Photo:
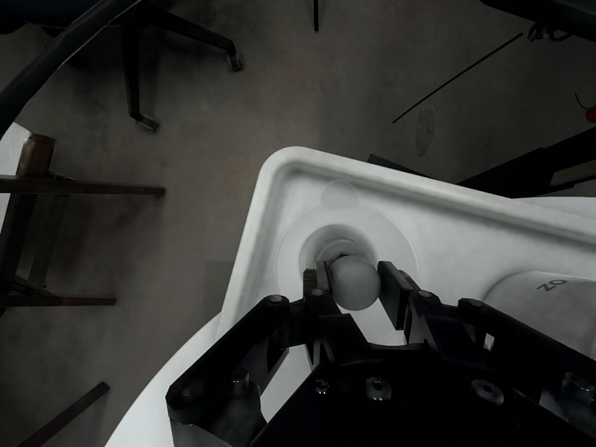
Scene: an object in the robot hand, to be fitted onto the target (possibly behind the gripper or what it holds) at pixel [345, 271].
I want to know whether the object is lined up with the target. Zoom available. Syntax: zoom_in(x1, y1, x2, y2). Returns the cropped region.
zoom_in(310, 220, 410, 320)
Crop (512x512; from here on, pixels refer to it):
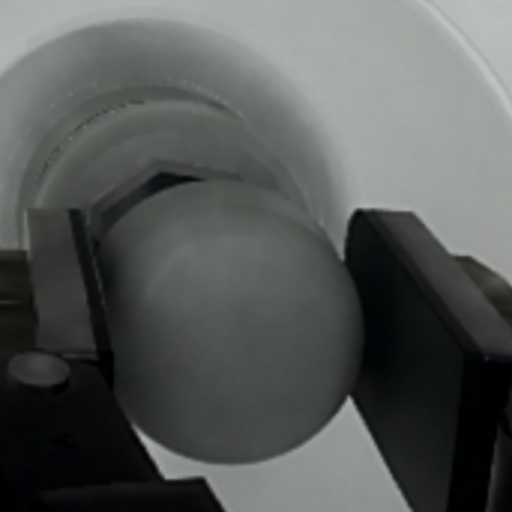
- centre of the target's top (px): (182, 263)
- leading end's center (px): (215, 313)
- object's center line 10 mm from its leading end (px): (233, 339)
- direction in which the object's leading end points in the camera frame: [0.00, -0.07, 1.00]
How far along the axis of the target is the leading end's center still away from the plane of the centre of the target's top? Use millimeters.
Hard to tell when looking along the axis: roughly 0 to 9 mm. A look from the side would help.
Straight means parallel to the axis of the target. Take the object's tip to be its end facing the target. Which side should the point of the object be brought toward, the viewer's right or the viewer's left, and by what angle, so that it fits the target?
The viewer's right, 5°
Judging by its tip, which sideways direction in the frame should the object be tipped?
Right
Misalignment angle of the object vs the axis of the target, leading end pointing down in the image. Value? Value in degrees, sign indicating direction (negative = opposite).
-8
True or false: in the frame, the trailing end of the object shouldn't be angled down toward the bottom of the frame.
True
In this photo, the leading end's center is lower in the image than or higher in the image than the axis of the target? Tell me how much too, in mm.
5.1 mm lower
